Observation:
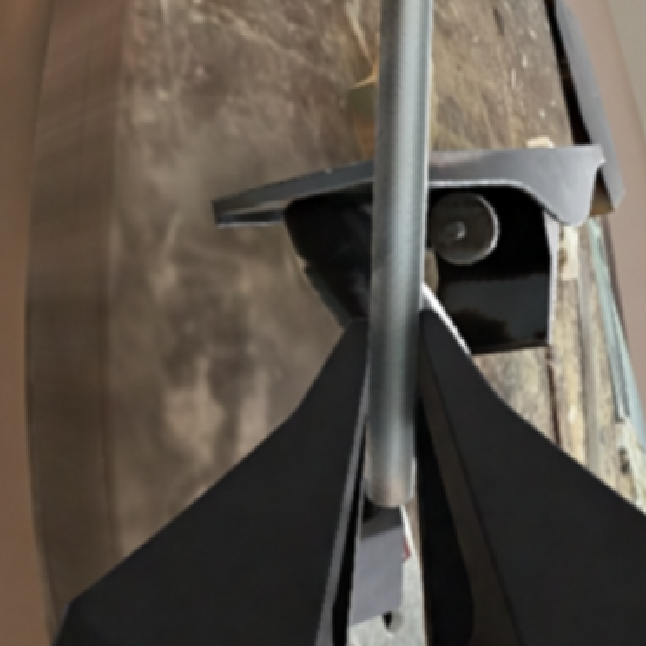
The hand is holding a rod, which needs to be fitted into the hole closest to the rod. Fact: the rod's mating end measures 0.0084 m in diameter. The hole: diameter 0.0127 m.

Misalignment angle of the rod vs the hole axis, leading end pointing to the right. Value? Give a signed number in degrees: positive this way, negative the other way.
-1

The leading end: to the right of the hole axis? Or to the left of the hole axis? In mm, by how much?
right, 8.6 mm

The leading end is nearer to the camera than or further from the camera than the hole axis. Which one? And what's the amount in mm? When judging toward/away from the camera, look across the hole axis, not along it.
nearer, 2.0 mm

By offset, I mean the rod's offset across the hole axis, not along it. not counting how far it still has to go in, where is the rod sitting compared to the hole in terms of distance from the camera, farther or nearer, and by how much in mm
nearer, 2.0 mm
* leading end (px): x=389, y=497
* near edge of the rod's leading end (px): x=390, y=510
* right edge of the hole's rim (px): x=377, y=506
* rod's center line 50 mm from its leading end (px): x=399, y=243
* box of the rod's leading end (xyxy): [366, 485, 412, 510]

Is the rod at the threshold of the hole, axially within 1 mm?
no
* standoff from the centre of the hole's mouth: 3.7 mm
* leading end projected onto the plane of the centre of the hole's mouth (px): x=389, y=512
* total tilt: 1°
